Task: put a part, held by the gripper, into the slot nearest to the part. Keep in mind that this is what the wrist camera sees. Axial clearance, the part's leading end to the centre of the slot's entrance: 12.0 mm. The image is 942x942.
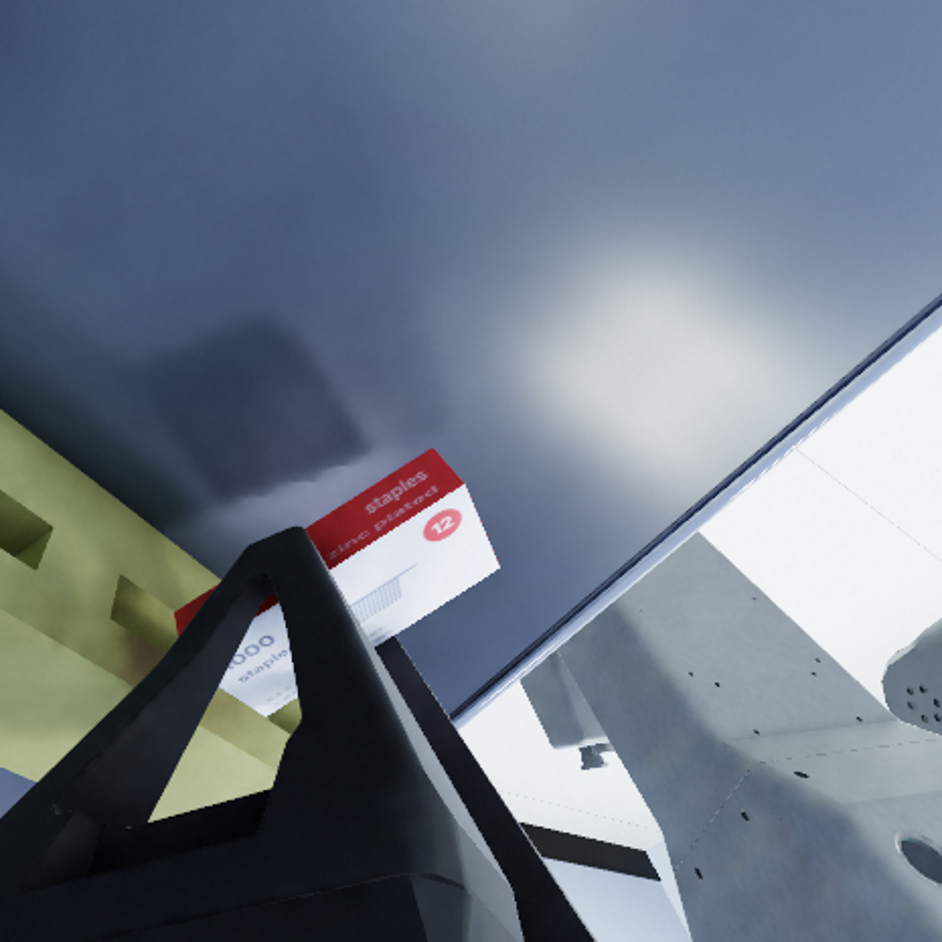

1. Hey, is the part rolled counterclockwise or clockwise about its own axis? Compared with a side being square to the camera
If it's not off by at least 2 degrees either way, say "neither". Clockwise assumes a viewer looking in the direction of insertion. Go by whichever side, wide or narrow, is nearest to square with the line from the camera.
clockwise

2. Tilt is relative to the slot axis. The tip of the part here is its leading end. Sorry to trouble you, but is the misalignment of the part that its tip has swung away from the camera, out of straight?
No

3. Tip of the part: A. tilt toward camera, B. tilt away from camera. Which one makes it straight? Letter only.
B

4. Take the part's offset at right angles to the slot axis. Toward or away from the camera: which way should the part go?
Away from the camera

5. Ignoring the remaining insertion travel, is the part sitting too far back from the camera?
No.

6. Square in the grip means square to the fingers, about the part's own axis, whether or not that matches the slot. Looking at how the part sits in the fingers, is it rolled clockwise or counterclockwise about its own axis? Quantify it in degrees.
15 degrees counterclockwise

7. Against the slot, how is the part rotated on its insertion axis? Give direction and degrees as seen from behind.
Anticlockwise 11°

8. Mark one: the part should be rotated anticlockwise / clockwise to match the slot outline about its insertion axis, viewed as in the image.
clockwise
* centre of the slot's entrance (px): (170, 632)
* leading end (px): (221, 667)
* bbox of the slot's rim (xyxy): [109, 573, 219, 688]
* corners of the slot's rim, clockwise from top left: (120, 573), (219, 643), (218, 688), (109, 618)
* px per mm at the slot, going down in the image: 4.1
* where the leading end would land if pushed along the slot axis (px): (182, 691)
